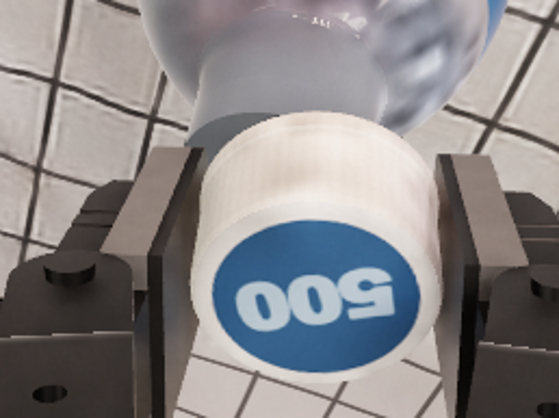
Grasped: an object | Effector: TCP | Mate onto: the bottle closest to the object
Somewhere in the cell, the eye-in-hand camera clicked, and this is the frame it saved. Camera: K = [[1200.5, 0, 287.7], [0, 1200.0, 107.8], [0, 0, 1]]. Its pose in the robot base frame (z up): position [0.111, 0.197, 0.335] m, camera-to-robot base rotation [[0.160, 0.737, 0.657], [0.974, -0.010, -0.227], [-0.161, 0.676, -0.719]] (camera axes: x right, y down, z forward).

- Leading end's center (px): [319, 209]
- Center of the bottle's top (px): [269, 179]
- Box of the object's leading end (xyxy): [199, 111, 439, 296]
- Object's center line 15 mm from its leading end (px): [316, 288]
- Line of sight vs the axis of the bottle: 48°
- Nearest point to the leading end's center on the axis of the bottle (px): [261, 212]
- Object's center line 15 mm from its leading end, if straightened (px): [301, 299]
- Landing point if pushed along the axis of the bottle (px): [325, 175]
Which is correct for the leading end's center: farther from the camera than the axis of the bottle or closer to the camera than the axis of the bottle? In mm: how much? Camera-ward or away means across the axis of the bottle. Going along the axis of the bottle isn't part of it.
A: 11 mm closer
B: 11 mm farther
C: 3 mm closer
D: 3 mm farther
C
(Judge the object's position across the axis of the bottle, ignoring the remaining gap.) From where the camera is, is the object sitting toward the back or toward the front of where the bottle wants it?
front
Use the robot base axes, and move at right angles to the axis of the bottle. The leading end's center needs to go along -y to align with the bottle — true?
Yes
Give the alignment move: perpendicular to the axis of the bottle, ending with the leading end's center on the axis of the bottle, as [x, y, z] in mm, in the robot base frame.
[0.9, -7.9, 0.0]
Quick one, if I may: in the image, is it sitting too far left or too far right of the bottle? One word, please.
right
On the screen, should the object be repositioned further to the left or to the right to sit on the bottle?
It should be repositioned further to the left.
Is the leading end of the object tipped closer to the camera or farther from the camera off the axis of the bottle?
Farther
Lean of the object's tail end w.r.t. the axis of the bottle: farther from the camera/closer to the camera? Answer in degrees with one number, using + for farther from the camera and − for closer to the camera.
-10
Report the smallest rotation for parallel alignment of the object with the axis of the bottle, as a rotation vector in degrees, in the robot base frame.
[8, 8, 0]
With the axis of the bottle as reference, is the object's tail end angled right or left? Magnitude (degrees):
Right, 5°
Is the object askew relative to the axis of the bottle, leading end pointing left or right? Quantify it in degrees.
Left, 5°
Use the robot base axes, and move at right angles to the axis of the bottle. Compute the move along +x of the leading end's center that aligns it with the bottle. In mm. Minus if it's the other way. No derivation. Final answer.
1
